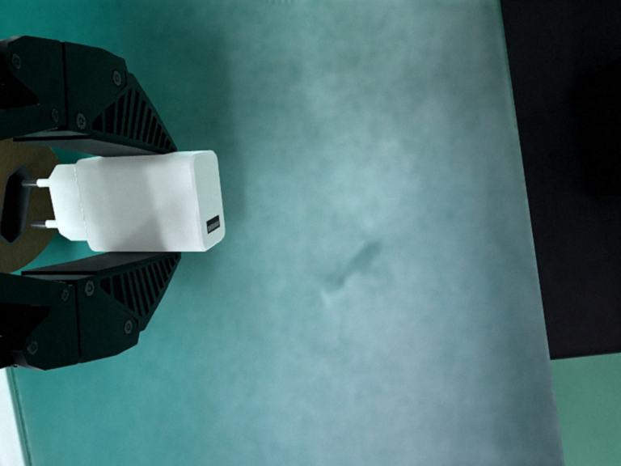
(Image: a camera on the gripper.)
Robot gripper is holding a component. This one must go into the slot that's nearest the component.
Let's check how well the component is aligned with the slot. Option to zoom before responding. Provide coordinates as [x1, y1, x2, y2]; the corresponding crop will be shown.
[0, 100, 330, 430]
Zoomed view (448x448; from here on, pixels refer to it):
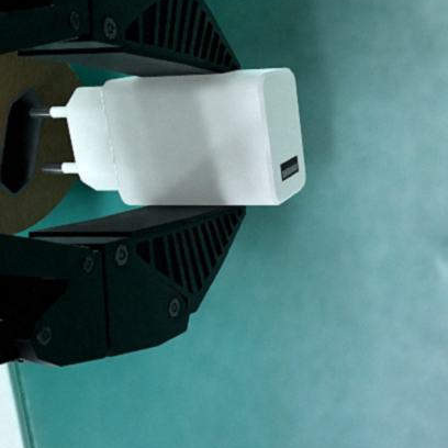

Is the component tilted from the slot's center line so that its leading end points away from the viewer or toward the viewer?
away

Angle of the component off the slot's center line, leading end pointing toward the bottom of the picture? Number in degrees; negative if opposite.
13

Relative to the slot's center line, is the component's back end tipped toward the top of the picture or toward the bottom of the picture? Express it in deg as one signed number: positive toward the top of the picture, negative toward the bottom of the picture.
13
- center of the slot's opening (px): (21, 143)
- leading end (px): (36, 140)
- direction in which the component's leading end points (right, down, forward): [-0.98, 0.01, 0.22]
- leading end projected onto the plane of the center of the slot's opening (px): (22, 137)
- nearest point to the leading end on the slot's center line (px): (35, 146)
